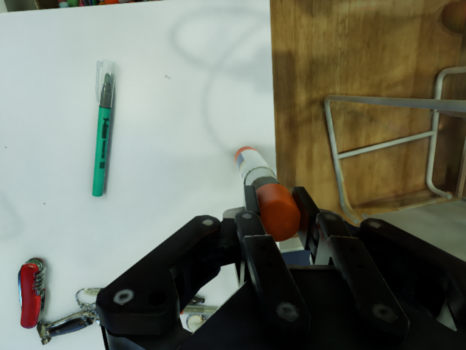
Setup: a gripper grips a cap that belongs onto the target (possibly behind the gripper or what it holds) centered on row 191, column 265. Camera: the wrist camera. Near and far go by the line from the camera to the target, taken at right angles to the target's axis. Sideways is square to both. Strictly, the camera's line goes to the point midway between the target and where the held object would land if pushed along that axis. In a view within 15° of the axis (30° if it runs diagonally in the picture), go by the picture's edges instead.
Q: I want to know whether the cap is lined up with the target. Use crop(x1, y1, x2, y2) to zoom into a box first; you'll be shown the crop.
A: crop(210, 140, 310, 240)
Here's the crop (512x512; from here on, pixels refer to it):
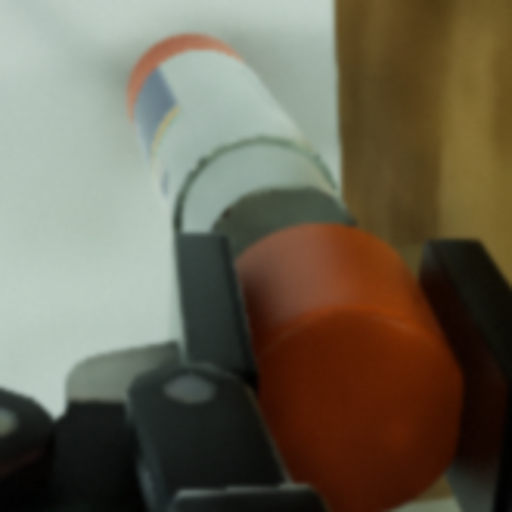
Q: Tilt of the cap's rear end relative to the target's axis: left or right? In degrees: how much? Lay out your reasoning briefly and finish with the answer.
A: Leading end at (315, 322)
20 mm back along its center line: (340, 397)
If it were straight, that would be at (356, 393)
The difference has a component of 15.6 px left
At about 8.8 px/mm, that's 15.6 / 8.8 = 1.8 mm
Its rear end leans asin(1.8 / 20) = 5° that way, so its leading end points right
Answer: 5° left
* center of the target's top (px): (283, 262)
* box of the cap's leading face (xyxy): [209, 222, 423, 416]
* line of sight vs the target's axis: 25°
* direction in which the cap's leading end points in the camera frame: [0.00, -0.33, 0.94]
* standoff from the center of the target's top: 21.5 mm
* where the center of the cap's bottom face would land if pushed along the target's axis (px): (281, 260)
